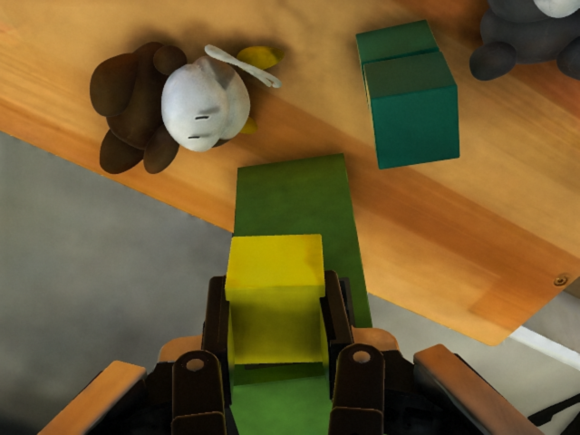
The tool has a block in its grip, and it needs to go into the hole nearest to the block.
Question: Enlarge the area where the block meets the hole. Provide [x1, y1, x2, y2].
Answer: [120, 175, 380, 435]
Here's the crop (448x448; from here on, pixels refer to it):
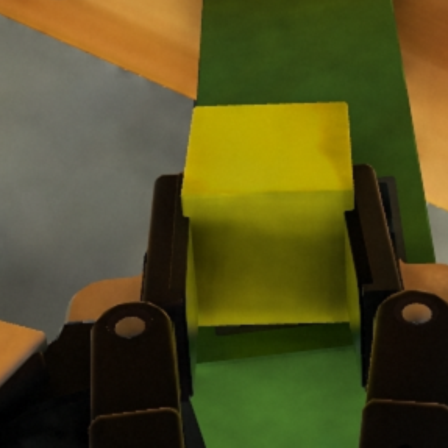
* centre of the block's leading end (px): [276, 273]
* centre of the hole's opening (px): [310, 251]
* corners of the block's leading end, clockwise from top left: [205, 229], [349, 225], [355, 323], [194, 327]
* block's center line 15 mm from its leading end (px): [272, 209]
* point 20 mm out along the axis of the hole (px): [295, 178]
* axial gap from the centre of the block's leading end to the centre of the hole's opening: 5.0 mm
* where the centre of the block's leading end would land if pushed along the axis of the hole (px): [280, 291]
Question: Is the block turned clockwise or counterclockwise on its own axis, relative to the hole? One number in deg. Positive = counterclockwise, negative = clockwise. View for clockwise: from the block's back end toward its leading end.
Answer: -1
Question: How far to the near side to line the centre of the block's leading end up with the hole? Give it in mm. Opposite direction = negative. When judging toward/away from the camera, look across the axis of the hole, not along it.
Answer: -8.5
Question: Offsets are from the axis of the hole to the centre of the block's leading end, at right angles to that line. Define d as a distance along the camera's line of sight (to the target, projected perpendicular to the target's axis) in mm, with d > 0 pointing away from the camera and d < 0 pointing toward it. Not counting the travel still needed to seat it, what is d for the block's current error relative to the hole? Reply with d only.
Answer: -8.5
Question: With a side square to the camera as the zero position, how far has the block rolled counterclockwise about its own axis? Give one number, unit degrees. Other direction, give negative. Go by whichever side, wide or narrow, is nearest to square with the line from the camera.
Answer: -3
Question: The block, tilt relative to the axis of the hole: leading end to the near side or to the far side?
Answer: near side
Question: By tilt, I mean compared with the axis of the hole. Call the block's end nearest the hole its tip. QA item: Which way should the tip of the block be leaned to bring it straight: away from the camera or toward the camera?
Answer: The tip should be leaned 7° away from the camera.
